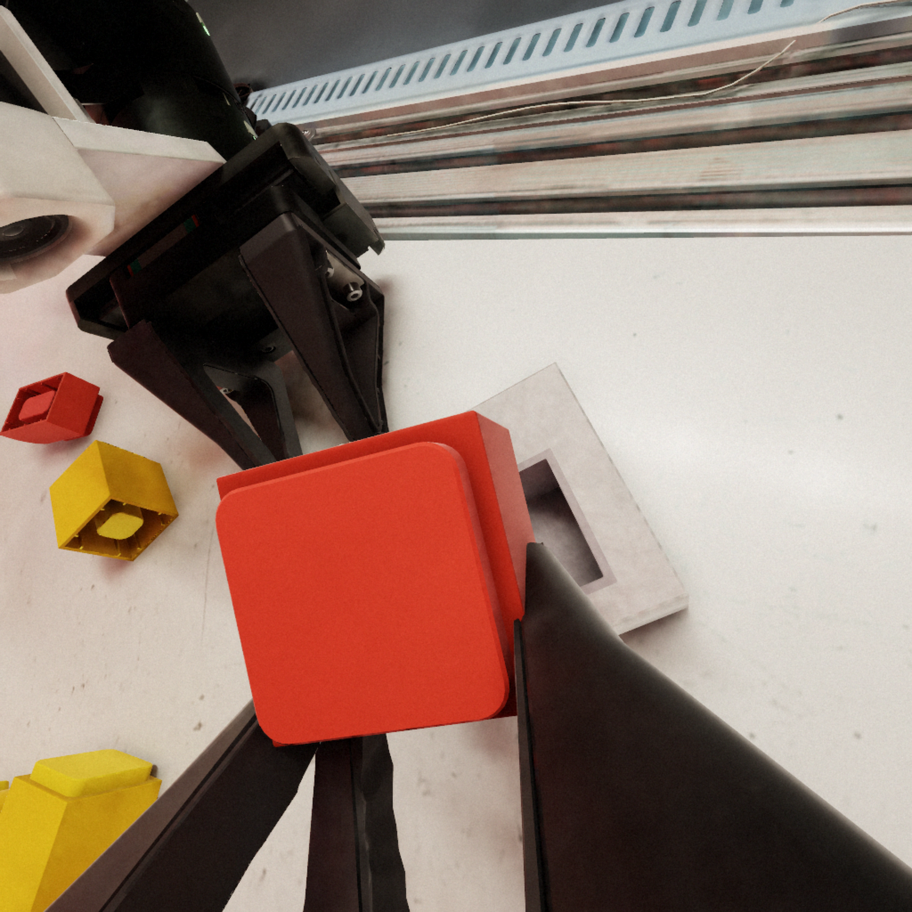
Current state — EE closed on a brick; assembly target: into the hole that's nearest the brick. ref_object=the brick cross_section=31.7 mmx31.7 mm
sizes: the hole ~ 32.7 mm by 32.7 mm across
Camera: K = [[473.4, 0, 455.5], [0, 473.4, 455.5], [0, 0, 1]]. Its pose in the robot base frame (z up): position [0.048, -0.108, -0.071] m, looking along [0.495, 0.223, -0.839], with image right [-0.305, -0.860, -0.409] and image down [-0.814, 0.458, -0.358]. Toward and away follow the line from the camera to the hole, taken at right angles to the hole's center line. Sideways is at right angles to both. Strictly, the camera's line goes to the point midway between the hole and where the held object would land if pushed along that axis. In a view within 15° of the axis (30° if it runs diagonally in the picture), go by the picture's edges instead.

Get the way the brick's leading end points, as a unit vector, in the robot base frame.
[0.43, 0.04, -0.90]
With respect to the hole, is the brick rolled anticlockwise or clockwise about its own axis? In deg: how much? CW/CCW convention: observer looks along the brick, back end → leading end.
13 deg clockwise
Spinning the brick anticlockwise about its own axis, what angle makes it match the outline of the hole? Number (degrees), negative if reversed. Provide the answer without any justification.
+13
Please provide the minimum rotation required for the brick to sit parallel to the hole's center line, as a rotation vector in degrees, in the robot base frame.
[-3, 25, 0]
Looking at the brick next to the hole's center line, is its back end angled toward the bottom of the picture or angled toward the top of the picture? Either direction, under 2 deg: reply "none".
down
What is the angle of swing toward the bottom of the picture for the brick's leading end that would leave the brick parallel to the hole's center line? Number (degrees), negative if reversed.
+13
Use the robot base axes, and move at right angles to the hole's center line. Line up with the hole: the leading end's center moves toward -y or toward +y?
-y
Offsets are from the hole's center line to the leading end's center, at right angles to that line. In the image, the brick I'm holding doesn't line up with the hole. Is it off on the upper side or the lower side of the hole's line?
lower
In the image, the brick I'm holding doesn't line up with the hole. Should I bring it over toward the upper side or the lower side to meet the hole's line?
upper
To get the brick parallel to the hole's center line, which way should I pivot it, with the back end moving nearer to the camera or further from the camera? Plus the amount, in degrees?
22 deg further
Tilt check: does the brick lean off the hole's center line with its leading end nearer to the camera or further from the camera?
further
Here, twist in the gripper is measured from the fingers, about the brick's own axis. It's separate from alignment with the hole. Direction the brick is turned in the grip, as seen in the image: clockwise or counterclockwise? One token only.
clockwise
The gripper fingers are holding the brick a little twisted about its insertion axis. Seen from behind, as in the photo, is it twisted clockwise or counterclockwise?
Clockwise
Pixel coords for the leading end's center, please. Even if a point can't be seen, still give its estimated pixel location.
[446, 530]
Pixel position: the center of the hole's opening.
[513, 541]
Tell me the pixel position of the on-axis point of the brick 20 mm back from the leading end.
[416, 552]
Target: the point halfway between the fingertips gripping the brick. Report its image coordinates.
[446, 609]
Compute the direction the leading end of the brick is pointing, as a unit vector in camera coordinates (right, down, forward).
[0.20, -0.01, 0.98]
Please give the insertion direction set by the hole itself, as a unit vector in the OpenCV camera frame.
[0.41, 0.36, 0.84]
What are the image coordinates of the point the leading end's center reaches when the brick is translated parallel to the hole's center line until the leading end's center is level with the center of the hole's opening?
[504, 561]
